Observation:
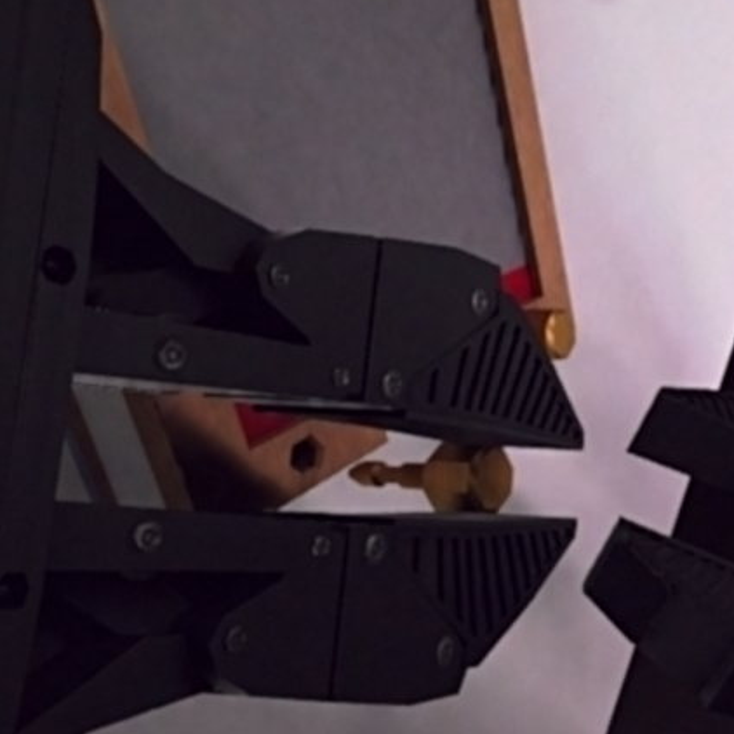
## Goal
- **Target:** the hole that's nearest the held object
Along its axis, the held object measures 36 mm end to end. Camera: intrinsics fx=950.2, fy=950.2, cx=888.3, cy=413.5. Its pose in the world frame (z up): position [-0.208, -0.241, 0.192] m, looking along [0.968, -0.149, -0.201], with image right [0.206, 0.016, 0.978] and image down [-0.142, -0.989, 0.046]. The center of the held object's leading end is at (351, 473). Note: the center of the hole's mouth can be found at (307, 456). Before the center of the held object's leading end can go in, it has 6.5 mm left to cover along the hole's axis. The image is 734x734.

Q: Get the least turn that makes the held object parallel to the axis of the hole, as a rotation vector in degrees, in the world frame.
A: [1, 1, 0]
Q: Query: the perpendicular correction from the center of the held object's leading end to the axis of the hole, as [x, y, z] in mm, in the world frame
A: [-4.9, 4.3, 0.0]
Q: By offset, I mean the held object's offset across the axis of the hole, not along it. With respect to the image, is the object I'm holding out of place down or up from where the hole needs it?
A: down
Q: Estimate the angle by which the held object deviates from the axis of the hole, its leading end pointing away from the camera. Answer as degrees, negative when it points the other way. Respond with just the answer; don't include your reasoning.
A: 0.9
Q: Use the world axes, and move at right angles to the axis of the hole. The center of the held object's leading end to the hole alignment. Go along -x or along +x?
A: -x
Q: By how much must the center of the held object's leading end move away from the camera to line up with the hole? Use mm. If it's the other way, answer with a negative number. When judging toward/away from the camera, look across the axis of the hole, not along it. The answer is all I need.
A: -6
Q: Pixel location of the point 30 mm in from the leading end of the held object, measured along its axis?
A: (469, 478)
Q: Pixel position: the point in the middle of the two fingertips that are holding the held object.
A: (517, 481)
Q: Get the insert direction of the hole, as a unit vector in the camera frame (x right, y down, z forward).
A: [-0.98, -0.05, 0.20]
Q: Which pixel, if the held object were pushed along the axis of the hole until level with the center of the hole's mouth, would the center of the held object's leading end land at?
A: (326, 471)
